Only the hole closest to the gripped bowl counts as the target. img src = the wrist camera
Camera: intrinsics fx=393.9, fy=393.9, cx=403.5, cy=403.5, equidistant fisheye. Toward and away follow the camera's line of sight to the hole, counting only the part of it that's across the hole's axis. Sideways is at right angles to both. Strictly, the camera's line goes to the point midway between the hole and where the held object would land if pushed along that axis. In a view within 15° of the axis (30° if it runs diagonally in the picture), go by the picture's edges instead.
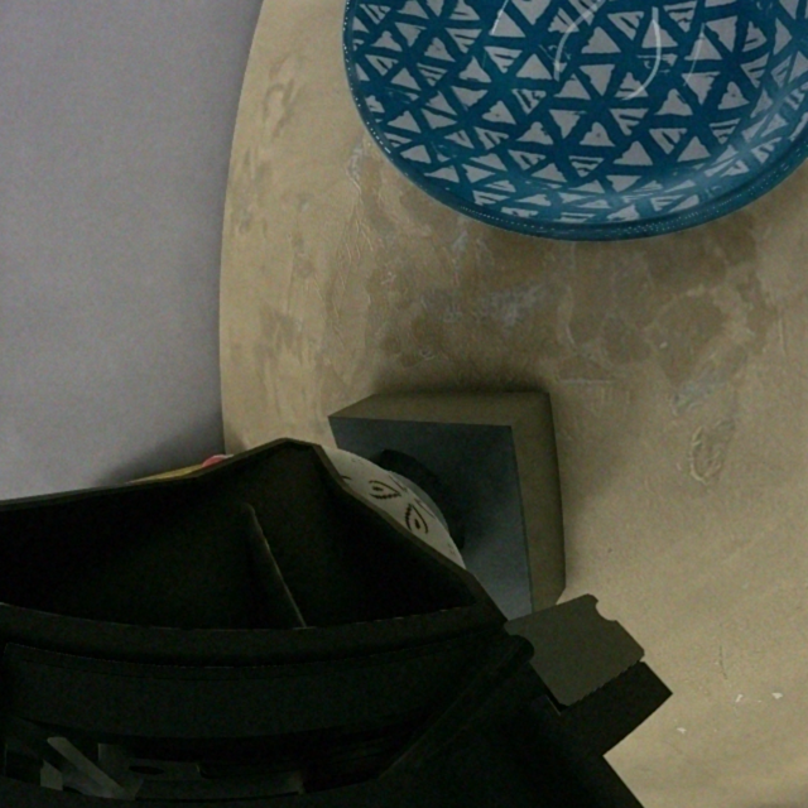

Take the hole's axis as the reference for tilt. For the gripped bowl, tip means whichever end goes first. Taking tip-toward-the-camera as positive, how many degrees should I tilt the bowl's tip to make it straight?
2.9 degrees

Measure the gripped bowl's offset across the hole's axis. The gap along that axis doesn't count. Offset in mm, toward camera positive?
7 mm

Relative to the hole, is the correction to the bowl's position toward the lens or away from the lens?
Away from the lens

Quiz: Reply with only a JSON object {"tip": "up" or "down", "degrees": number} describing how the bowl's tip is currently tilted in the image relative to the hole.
{"tip": "up", "degrees": 4.9}

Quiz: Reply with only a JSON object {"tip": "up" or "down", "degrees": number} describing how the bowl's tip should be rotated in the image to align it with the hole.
{"tip": "down", "degrees": 4.9}

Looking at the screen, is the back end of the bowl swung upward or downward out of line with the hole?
downward
